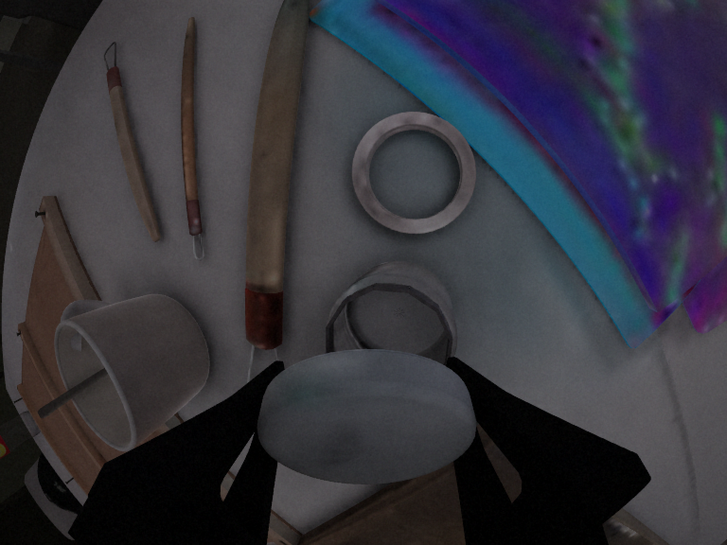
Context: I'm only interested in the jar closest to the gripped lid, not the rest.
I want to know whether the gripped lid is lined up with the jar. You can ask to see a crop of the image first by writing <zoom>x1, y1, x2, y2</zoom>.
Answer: <zoom>230, 235, 540, 545</zoom>
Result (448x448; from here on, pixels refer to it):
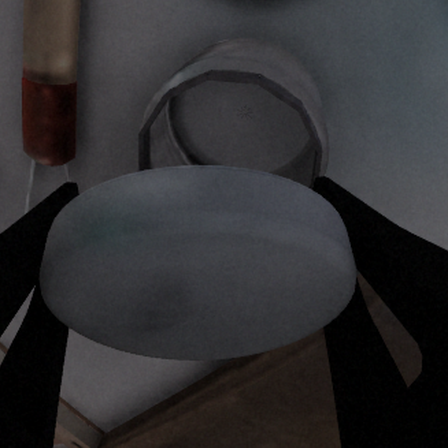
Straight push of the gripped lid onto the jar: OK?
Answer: Not yet. Swing the gripped lid's rear end 16 degrees to the left and 19 degrees nearer to the camera, pivoting on its leading end. Move the gripped lid 0.9 mm to the left and 2.2 mm nearer to the camera. Then slide it straight on.
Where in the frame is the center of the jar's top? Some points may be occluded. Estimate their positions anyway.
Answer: (227, 166)
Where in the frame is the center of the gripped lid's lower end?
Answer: (197, 265)
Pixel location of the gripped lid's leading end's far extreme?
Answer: (165, 323)
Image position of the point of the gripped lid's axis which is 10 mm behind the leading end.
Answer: (198, 308)
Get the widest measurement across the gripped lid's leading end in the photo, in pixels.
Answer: 298 px
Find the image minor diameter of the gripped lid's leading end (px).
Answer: 159 px
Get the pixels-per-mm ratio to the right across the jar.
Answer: 3.5
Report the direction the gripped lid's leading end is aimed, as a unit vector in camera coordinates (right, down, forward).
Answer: [-0.01, -0.54, 0.84]
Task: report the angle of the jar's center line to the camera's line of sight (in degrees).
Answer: 26 degrees
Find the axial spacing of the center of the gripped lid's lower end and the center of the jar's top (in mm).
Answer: 44.6 mm
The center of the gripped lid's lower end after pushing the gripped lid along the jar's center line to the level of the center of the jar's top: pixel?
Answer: (228, 173)
